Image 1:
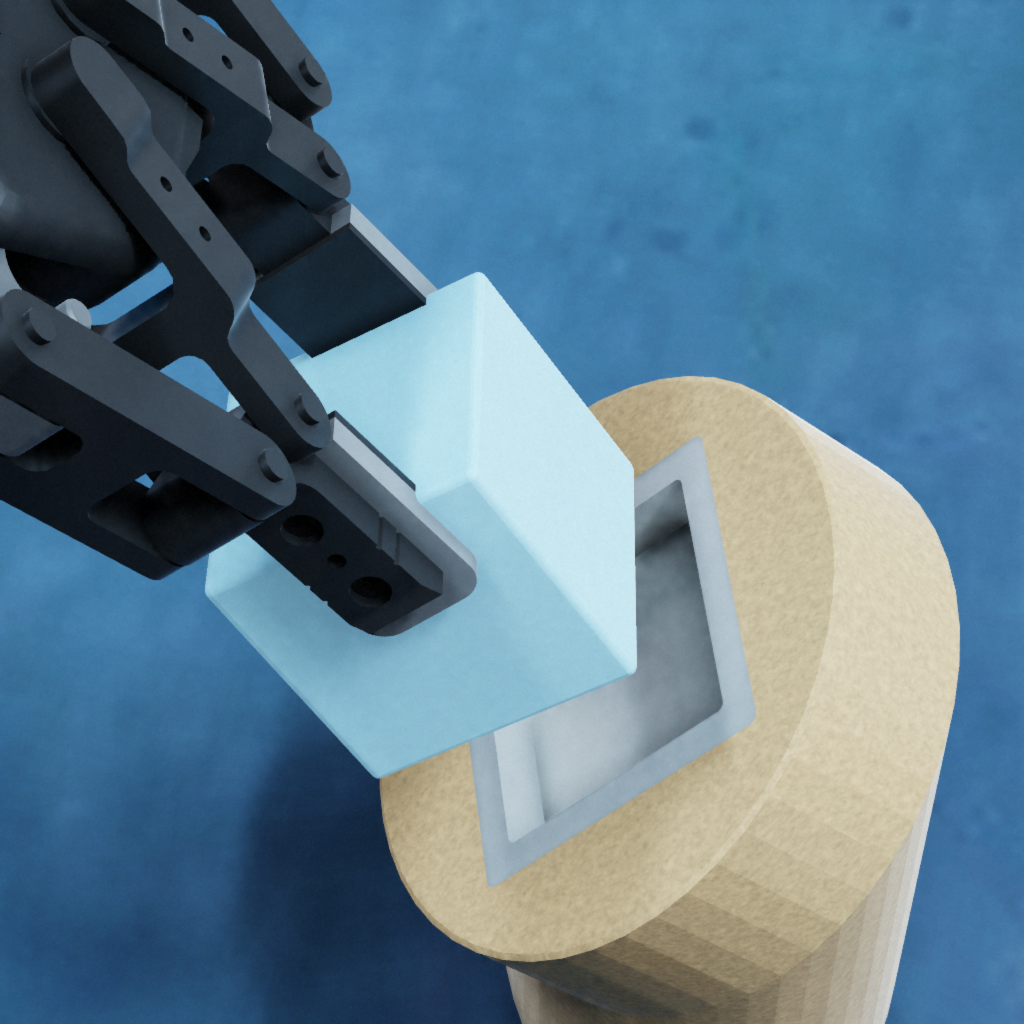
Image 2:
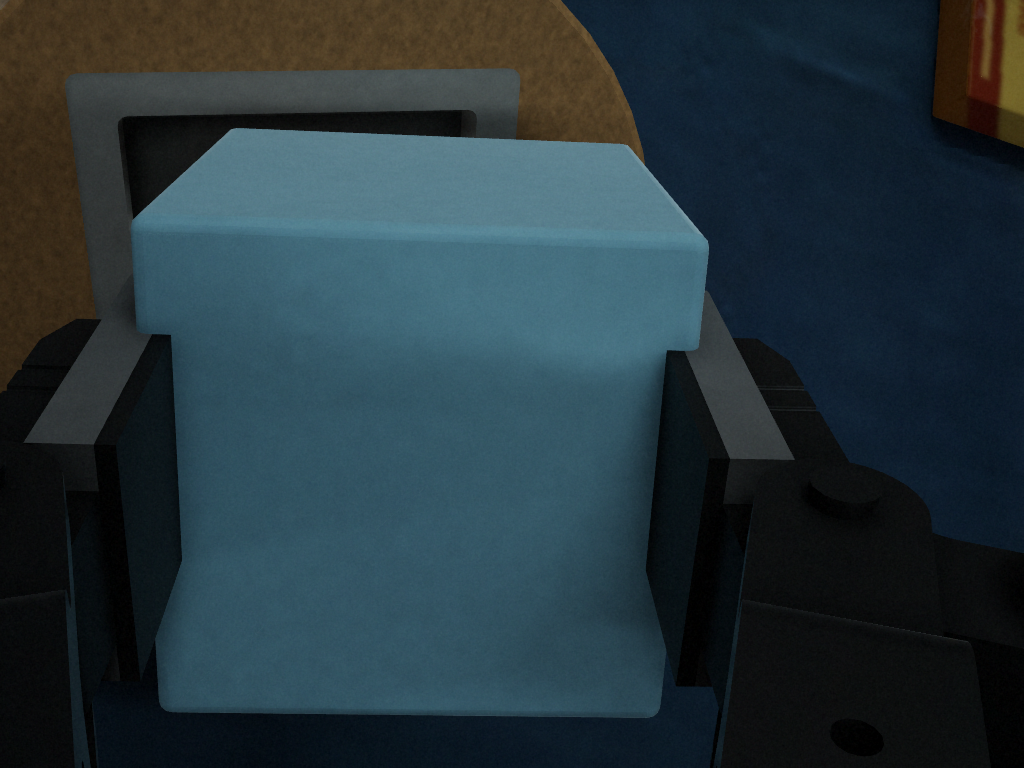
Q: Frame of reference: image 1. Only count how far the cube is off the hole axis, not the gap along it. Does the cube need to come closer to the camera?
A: No.

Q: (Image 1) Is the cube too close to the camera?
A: Yes.

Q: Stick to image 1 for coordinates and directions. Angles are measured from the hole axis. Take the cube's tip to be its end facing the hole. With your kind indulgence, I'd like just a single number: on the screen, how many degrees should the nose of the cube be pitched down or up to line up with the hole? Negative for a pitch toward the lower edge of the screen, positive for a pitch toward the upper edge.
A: +17.4°

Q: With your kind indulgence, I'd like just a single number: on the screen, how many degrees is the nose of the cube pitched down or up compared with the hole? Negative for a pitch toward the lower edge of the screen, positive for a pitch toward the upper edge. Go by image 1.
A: -17.4°

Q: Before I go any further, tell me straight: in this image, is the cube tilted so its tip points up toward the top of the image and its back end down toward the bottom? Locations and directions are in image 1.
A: No

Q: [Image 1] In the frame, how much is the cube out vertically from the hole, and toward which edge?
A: 1.4 mm, toward the bottom edge
